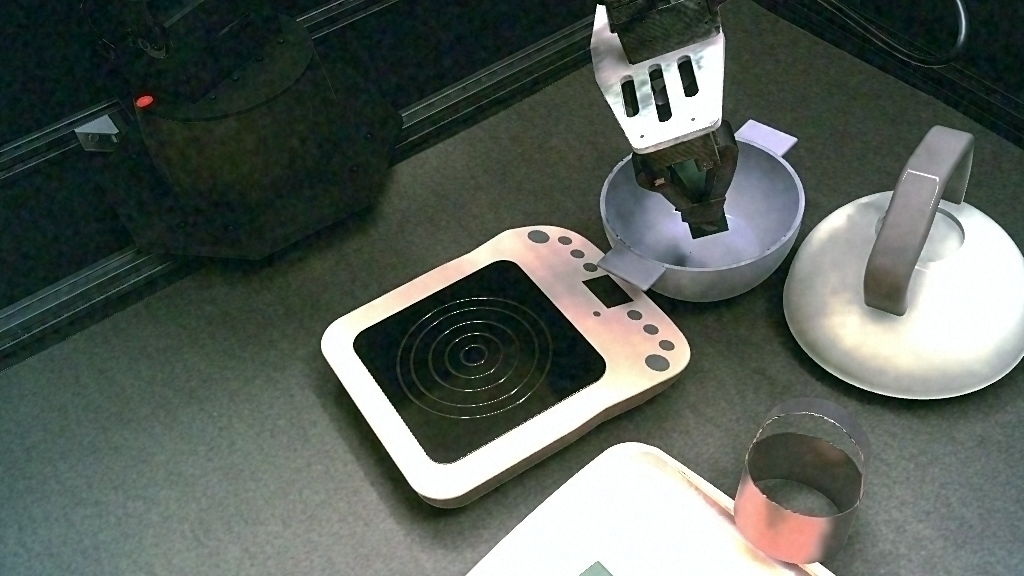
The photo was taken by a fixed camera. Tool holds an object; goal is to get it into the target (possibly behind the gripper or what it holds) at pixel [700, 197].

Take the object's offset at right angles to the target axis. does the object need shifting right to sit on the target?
no
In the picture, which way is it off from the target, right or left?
right
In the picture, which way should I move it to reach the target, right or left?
left
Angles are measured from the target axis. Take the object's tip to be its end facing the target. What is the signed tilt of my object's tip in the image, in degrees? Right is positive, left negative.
10.7°
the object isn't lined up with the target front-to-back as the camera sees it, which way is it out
forward, toward the camera
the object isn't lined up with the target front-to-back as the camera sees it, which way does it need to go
back, away from the camera
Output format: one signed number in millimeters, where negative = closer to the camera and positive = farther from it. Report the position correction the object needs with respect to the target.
18.5
